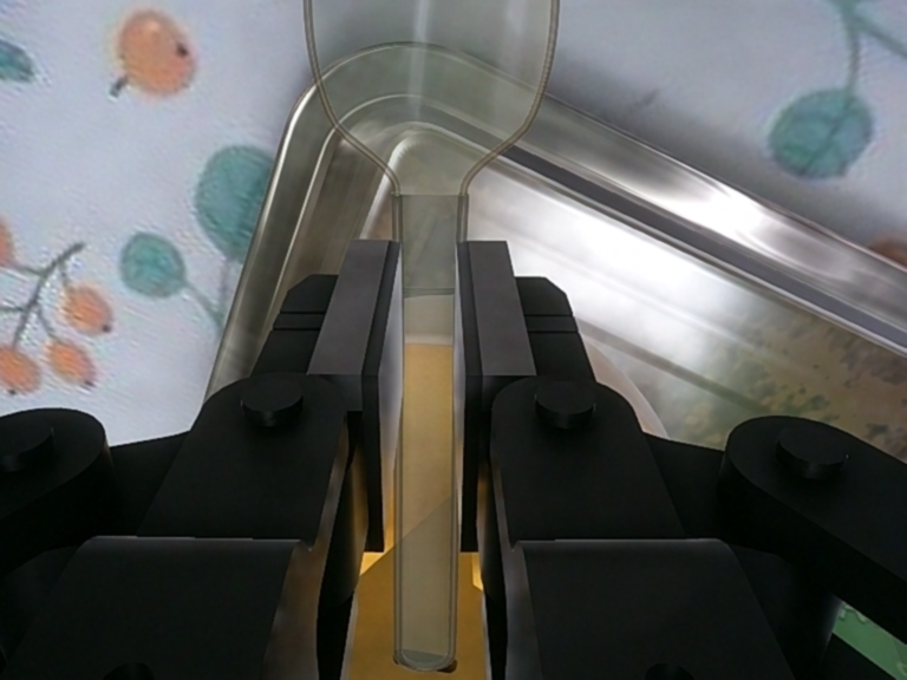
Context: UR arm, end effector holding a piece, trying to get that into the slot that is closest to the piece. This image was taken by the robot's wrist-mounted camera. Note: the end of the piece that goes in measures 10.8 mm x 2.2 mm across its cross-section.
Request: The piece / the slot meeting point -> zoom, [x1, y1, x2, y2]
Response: [290, 450, 520, 680]
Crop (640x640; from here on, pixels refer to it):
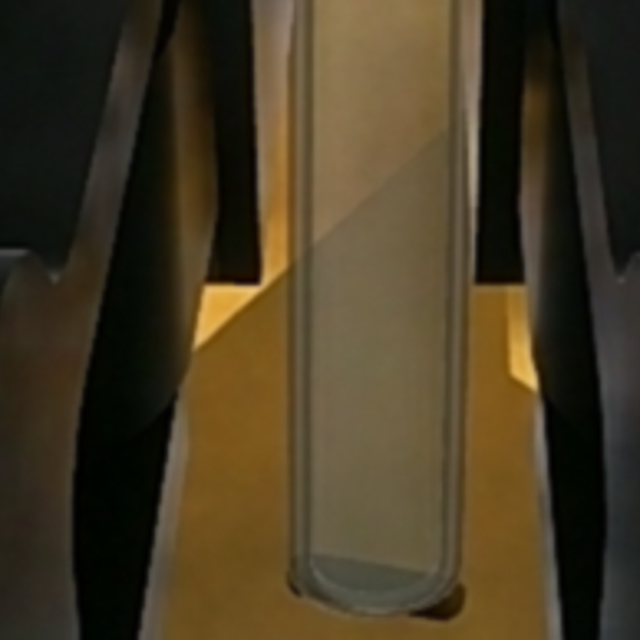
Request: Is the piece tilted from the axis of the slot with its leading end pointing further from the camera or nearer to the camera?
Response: nearer
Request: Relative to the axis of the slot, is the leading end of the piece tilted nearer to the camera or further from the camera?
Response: nearer
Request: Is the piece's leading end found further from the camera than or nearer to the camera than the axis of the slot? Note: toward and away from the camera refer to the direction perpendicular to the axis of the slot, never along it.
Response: nearer
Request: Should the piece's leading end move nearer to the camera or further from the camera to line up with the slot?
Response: further
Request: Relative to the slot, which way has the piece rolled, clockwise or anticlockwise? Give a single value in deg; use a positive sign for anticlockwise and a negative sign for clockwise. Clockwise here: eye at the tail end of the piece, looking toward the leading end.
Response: 12
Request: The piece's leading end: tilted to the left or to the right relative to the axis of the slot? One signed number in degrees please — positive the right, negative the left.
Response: 0
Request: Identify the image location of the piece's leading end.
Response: (375, 613)
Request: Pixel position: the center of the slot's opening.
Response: (375, 585)
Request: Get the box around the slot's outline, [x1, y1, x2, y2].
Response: [286, 552, 465, 621]
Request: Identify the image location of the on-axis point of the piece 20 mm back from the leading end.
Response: (377, 375)
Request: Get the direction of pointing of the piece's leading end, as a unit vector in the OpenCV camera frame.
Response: [-0.02, 0.89, 0.45]
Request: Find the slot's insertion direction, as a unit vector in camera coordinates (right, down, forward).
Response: [-0.03, 0.86, 0.51]
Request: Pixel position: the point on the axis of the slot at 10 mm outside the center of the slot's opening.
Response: (377, 486)
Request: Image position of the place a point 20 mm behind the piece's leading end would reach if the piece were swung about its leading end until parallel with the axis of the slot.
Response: (380, 394)
